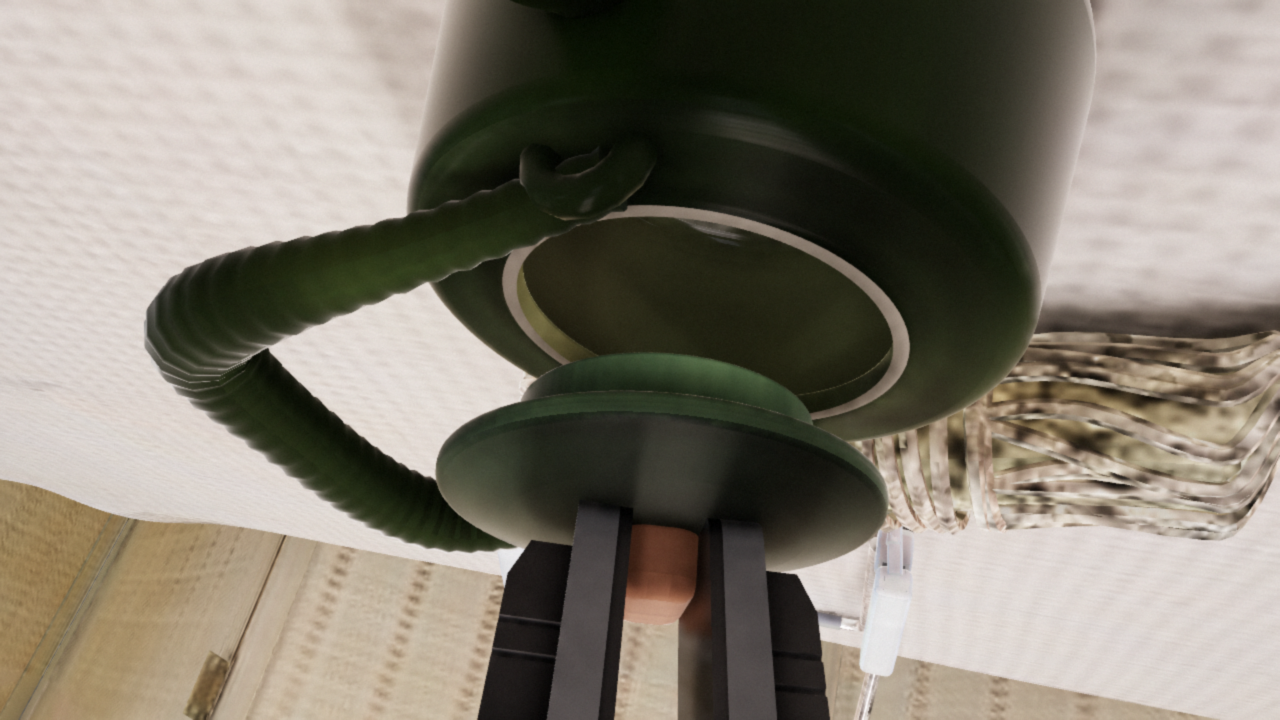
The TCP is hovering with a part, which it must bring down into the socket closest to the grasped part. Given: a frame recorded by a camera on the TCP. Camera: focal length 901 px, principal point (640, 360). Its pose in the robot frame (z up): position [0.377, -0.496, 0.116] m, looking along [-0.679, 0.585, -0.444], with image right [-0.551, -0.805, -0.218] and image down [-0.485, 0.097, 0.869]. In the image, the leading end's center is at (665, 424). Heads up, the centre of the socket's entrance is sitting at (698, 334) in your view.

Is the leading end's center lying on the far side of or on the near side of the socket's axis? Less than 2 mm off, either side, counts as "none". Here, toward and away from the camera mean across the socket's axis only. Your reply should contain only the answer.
Far side
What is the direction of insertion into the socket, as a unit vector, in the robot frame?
[0.00, 0.00, -1.00]
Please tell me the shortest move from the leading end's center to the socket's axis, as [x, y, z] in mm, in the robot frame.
[6.8, -7.6, 0.0]
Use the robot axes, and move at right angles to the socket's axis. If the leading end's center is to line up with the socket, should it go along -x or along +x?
+x
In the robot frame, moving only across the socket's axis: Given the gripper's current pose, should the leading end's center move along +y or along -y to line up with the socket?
-y
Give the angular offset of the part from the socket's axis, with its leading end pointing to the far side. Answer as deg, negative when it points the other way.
+2.9
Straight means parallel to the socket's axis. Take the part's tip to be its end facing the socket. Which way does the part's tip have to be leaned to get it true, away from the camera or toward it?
Toward
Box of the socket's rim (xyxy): [517, 216, 893, 418]
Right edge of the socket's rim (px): (885, 376)
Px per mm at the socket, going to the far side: 3.5
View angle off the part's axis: 64.5°
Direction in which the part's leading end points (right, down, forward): [0.08, -0.87, 0.49]
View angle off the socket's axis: 61.2°
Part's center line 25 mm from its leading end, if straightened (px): (626, 595)
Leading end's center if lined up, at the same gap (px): (684, 399)
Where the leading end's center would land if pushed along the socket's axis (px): (679, 363)
